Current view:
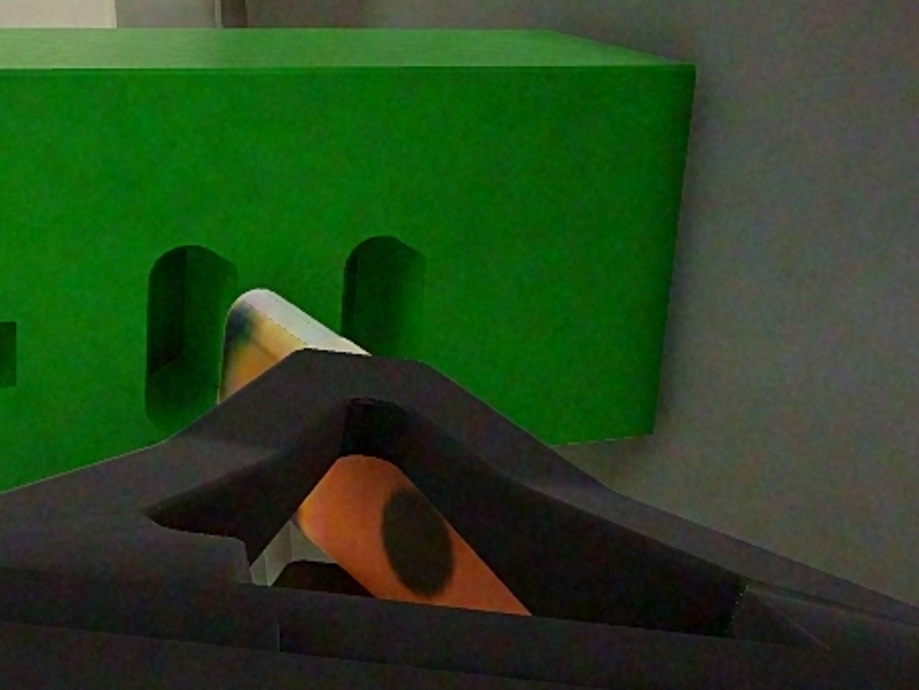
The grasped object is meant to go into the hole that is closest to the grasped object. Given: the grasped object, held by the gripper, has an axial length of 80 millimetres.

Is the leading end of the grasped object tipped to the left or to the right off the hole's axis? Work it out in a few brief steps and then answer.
Leading end at x=249, y=373
30 mm back along its center line: x=412, y=498
If it were straight, that would be at x=352, y=474
The difference has a component of 66.6 px to the right
At about 9.31 px/mm, that's 66.6 / 9.31 = 7.2 mm
Its rear end leans asin(7.2 / 30) = 14° that way, so its leading end points to the left
So: left
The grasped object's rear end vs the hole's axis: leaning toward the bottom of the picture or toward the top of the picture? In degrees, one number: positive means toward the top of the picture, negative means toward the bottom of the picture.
-8
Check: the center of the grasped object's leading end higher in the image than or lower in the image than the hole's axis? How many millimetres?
higher, 0.8 mm
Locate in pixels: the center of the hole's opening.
x=191, y=341
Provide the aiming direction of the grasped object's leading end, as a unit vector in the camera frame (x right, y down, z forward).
[-0.56, -0.36, 0.75]
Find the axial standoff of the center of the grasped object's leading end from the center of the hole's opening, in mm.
15.2 mm
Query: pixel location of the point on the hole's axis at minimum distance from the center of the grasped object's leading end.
x=231, y=382
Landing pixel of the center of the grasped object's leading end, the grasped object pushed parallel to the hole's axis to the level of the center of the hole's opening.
x=208, y=332
